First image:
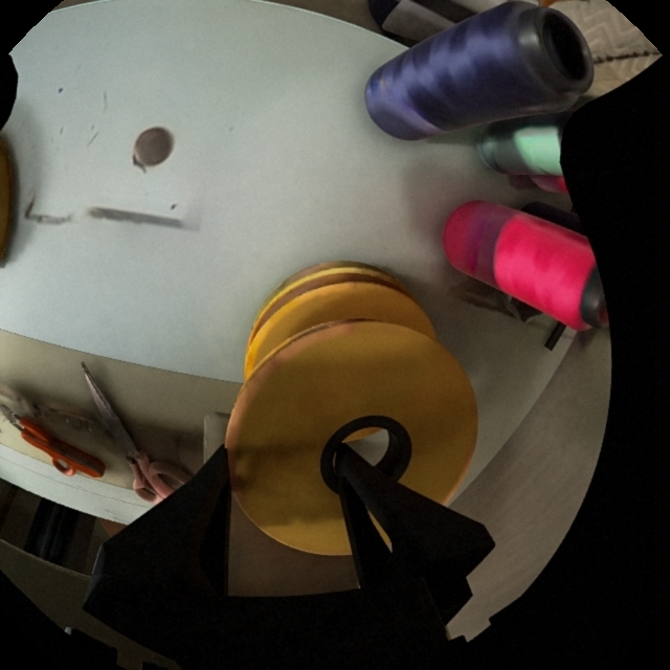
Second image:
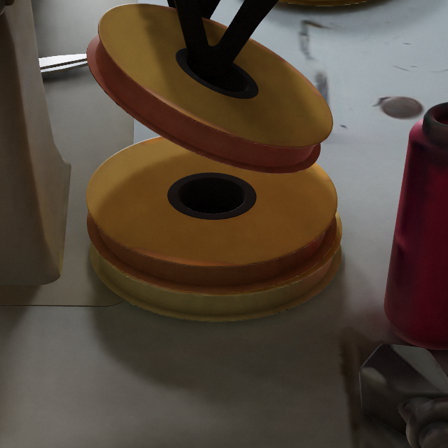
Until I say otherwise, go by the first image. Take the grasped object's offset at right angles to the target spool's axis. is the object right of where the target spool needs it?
no
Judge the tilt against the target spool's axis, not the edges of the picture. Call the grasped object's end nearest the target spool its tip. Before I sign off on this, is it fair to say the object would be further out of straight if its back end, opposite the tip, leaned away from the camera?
No
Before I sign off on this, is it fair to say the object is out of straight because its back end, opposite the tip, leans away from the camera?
No
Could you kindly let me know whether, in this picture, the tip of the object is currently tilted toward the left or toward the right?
The tip is tilted toward the left.
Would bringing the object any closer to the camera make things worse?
No
